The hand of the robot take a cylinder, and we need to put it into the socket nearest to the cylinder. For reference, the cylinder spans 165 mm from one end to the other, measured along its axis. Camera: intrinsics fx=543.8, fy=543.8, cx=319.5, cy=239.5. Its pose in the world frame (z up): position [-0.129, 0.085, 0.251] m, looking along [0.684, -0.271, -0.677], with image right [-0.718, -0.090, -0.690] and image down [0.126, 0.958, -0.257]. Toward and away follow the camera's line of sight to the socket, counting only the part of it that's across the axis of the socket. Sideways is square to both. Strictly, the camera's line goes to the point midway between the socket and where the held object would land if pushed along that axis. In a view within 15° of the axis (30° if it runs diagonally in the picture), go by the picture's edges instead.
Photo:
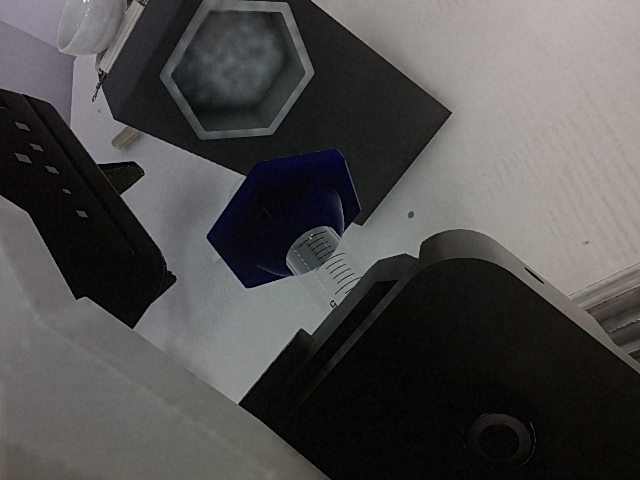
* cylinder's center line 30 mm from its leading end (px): [332, 275]
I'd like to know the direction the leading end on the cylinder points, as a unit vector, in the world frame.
[0.69, -0.71, 0.14]
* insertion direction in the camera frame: [-0.43, -0.61, 0.67]
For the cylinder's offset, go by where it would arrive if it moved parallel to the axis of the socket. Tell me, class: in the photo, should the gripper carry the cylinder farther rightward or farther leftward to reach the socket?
It should carry it farther rightward.
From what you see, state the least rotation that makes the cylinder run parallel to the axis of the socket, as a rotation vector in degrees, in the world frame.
[6, 6, 0]
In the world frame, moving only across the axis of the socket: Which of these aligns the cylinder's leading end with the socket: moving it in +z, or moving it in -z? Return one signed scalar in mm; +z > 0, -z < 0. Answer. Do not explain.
-5.5
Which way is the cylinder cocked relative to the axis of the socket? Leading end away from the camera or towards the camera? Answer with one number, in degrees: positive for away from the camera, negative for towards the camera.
-7
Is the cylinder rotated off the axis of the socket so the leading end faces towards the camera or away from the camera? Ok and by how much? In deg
towards, 7°
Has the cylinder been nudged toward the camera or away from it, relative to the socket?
Away from it
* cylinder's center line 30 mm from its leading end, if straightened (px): [323, 273]
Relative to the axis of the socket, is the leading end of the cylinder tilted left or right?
left
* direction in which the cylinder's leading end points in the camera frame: [-0.53, -0.63, 0.57]
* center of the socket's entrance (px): [241, 74]
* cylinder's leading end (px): [286, 217]
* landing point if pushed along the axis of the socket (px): [210, 103]
